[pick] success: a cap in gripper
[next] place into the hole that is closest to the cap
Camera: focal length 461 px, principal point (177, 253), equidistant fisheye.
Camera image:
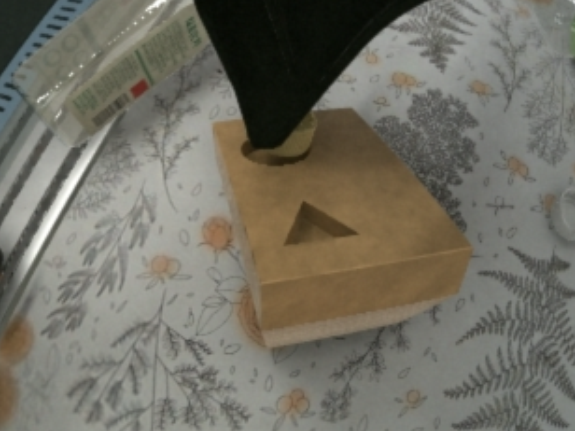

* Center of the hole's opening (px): (275, 147)
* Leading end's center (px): (276, 138)
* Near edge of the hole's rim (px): (276, 165)
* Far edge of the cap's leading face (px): (276, 122)
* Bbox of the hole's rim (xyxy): [240, 132, 311, 165]
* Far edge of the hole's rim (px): (275, 132)
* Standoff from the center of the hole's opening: 0.5 cm
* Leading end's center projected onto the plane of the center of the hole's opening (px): (276, 147)
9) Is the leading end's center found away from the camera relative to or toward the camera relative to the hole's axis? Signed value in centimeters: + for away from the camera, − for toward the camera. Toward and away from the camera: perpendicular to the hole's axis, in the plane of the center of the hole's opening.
0.0
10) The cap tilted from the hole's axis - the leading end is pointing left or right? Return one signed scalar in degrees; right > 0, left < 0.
-15
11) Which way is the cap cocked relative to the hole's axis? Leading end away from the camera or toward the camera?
Away
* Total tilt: 15 degrees
